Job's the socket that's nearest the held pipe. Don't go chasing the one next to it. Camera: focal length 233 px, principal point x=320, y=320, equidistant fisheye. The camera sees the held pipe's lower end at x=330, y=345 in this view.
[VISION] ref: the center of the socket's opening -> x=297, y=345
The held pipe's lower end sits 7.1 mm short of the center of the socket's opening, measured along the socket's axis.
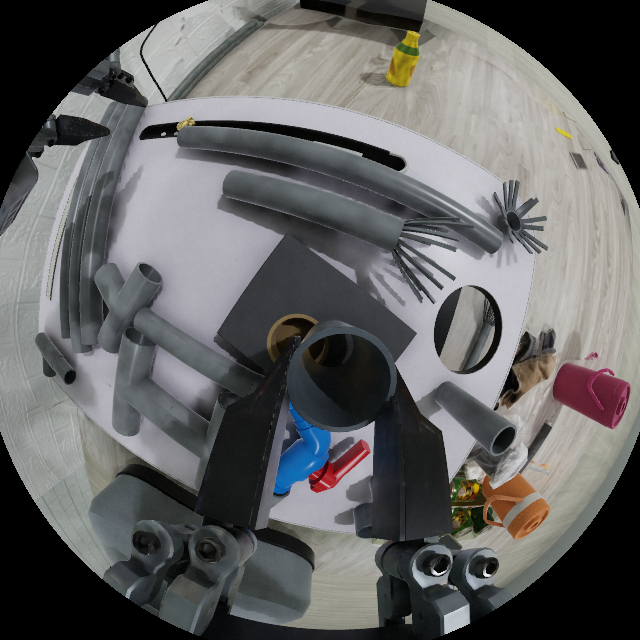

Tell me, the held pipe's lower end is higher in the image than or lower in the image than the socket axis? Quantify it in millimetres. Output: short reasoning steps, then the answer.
Leading end at x=330, y=345, socket at x=297, y=345
Gap along the axis ≈ 7.1 mm
Pushed straight in, it lands at x=330, y=342
Its miss has a component of 2.3 px up in the image
Scale that way ≈ 1.65 px/mm
Offset = 2.3 / 1.65 = 1.4 mm
Final answer: higher, 1.4 mm

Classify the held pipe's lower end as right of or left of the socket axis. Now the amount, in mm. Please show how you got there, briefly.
Leading end at x=330, y=345, socket at x=297, y=345
Gap along the axis ≈ 7.1 mm
Pushed straight in, it lands at x=330, y=342
Its miss has a component of 33.2 px right
Scale that way ≈ 1.68 px/mm
Offset = 33.2 / 1.68 = 19.8 mm
Final answer: right, 19.8 mm

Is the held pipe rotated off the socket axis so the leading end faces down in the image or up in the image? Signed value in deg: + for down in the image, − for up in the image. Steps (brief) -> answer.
Leading end at x=330, y=345
50 mm back along its center line: x=336, y=364
If it were straight, that would be at x=335, y=372
The difference has a component of 7.9 px up in the image
At about 2.7 px/mm, that's 7.9 / 2.7 = 2.9 mm
Its rear end leans asin(2.9 / 50) = 3° that way, so its leading end points down in the image
Final answer: +3

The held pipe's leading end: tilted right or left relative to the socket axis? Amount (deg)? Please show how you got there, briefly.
Leading end at x=330, y=345
50 mm back along its center line: x=336, y=364
If it were straight, that would be at x=335, y=372
The difference has a component of 1.2 px right
At about 2.83 px/mm, that's 1.2 / 2.83 = 0.4 mm
Its rear end leans asin(0.4 / 50) = 0° that way
Final answer: 0 degrees

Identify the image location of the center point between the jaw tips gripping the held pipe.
x=339, y=346

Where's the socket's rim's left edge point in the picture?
x=270, y=344

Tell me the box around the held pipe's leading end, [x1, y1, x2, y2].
[305, 319, 356, 370]

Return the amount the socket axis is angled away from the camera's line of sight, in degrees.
13 degrees
